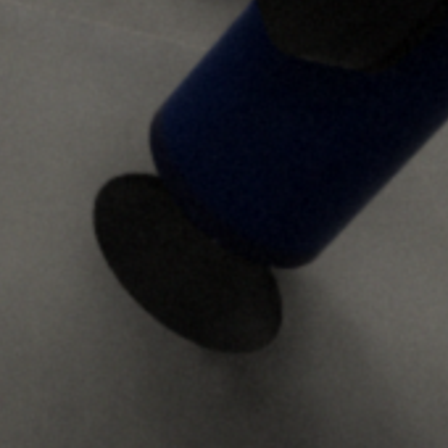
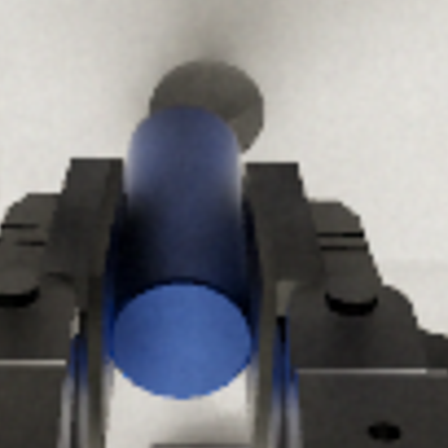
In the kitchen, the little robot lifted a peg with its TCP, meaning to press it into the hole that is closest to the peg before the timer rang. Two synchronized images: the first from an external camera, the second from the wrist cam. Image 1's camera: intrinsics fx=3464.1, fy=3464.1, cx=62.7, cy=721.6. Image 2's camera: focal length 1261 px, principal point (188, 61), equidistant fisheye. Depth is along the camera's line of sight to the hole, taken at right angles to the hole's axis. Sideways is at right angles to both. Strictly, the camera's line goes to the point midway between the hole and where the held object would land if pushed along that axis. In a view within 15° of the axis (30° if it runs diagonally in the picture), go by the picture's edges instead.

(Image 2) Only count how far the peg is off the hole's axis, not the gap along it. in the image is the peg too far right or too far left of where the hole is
too far left
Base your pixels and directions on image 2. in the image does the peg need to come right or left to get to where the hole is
right
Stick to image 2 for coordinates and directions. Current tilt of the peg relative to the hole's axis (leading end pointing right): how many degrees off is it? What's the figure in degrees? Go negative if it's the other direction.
0
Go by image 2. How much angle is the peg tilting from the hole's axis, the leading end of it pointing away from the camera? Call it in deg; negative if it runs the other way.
1
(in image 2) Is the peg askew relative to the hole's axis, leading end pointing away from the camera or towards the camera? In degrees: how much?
1° away
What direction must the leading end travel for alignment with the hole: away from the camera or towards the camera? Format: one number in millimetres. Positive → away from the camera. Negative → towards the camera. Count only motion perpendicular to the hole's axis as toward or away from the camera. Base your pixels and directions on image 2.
-5
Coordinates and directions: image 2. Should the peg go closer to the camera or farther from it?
Closer
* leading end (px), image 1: (235, 186)
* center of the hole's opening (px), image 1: (189, 262)
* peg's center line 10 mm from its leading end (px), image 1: (314, 99)
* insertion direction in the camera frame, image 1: [-0.54, 0.54, 0.64]
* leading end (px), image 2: (183, 153)
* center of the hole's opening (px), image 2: (206, 113)
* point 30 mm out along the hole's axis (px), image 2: (207, 213)
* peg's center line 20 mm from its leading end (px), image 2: (182, 219)
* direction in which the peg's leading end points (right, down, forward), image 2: [0.00, -0.36, 0.93]
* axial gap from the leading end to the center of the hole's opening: 4 mm
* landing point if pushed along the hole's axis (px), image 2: (183, 141)
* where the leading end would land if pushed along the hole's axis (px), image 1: (204, 221)
